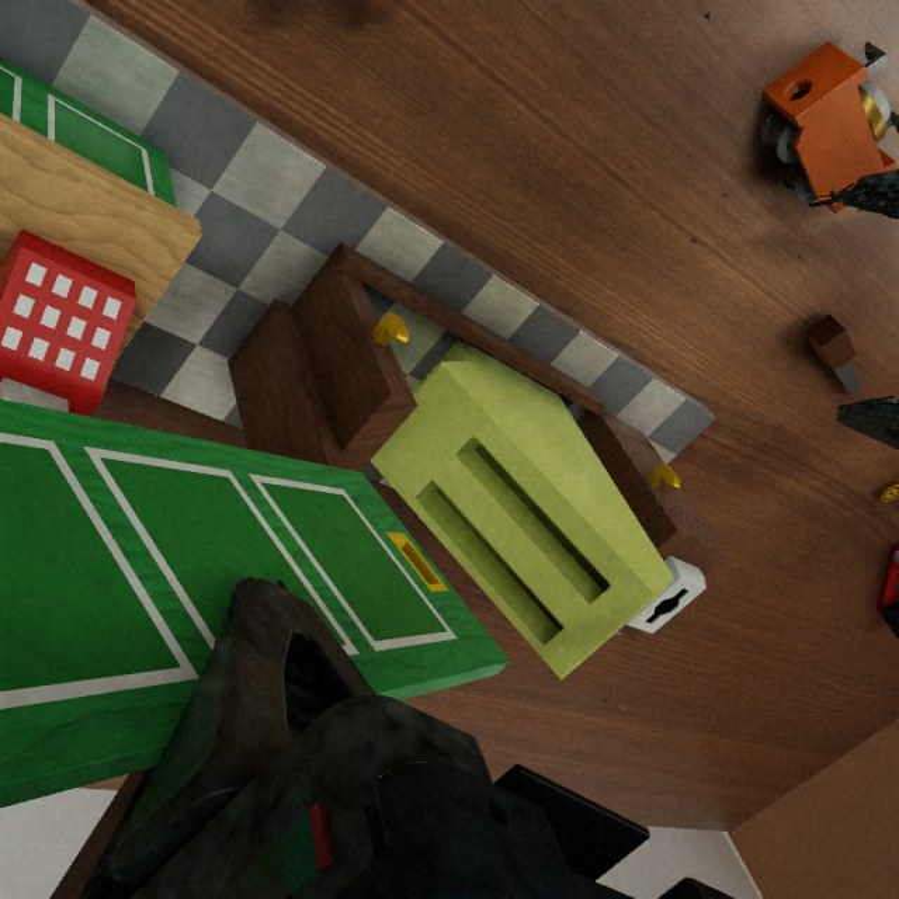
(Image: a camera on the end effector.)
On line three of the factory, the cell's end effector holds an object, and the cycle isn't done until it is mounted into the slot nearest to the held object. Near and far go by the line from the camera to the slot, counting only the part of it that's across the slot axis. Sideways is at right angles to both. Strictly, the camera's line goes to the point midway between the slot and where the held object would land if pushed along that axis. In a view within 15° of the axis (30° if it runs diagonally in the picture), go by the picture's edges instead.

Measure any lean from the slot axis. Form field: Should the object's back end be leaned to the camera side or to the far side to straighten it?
The back end should be leaned 6° to the far side.

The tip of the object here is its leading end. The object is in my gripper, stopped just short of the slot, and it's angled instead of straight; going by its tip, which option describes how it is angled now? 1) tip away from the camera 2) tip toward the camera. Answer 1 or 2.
1

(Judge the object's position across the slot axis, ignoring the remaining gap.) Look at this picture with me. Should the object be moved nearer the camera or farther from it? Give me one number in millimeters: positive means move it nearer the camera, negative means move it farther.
-2 mm

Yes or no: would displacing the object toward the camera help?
No

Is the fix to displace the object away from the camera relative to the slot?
Yes

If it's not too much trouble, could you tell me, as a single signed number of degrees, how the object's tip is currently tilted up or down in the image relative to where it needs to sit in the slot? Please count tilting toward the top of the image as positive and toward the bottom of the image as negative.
-12°

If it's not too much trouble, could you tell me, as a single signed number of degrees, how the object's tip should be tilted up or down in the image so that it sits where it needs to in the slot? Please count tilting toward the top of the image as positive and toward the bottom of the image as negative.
+12°

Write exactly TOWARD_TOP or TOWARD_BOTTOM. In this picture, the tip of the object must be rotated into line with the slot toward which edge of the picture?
TOWARD_TOP
